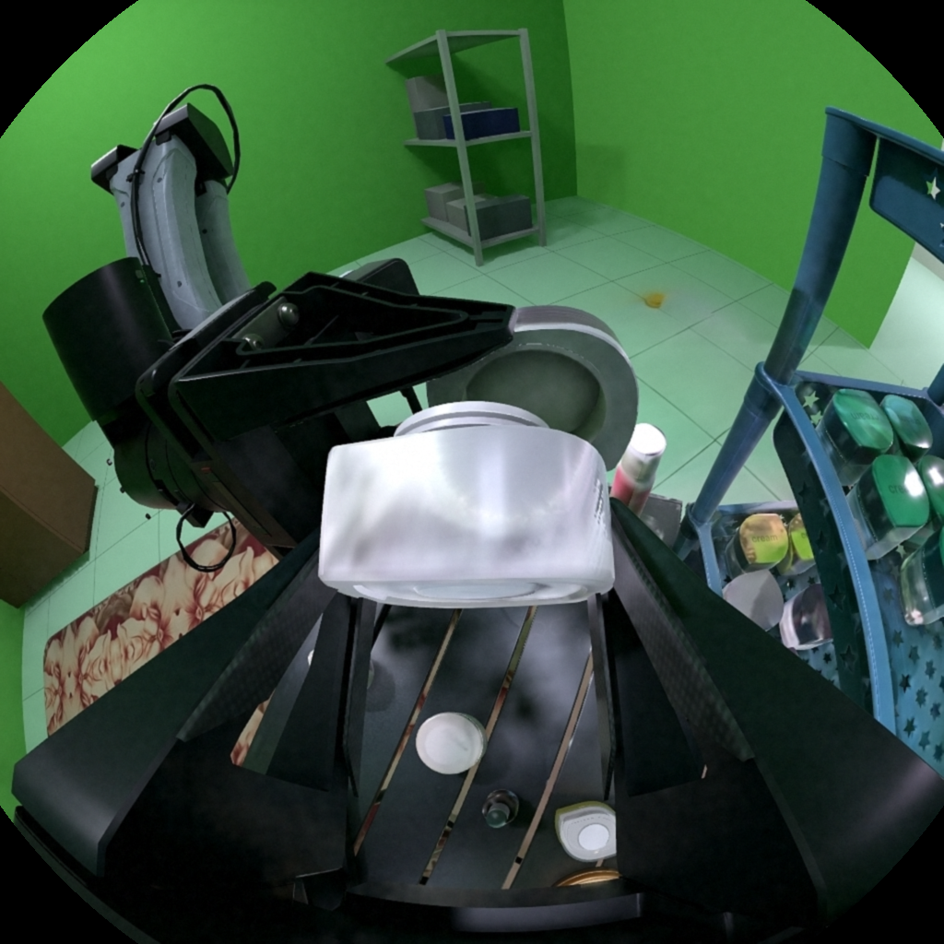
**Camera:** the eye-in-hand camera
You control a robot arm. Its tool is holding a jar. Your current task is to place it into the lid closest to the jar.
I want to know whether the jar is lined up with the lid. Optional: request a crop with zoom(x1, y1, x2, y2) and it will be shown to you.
zoom(230, 200, 700, 670)
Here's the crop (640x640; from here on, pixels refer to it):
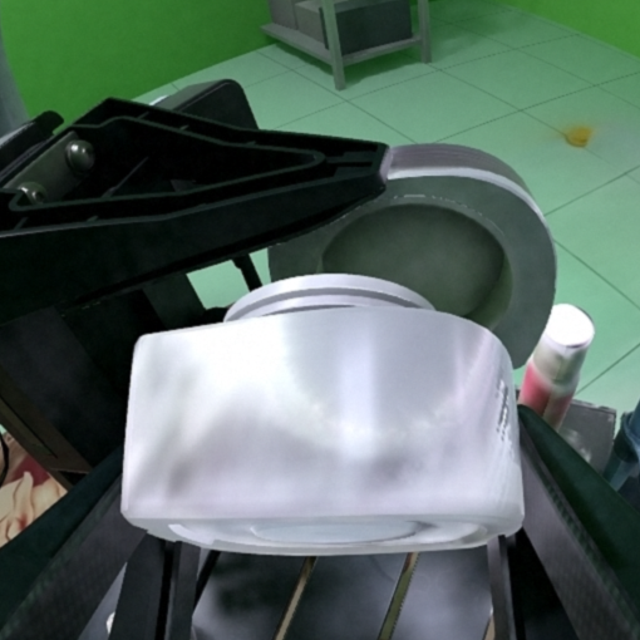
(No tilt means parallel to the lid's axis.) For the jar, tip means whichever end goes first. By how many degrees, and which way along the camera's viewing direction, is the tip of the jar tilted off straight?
20° toward the camera
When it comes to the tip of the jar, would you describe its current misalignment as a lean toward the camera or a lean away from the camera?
Toward
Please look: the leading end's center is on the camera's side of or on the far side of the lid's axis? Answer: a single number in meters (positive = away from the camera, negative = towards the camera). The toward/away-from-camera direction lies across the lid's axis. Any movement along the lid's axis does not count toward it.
-0.0034
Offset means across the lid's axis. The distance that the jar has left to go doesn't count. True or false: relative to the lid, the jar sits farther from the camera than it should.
False
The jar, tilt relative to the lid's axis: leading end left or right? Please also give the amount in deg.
Left, 5°
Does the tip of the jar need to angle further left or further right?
Further right
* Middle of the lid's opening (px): [414, 291]
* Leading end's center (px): [332, 335]
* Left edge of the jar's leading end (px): [225, 339]
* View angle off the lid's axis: 38°
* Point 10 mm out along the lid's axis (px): [415, 326]
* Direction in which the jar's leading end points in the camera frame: [0.00, -0.91, 0.41]
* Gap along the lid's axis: 0.0174 m
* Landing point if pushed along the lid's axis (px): [340, 273]
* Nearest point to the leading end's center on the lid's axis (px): [416, 355]
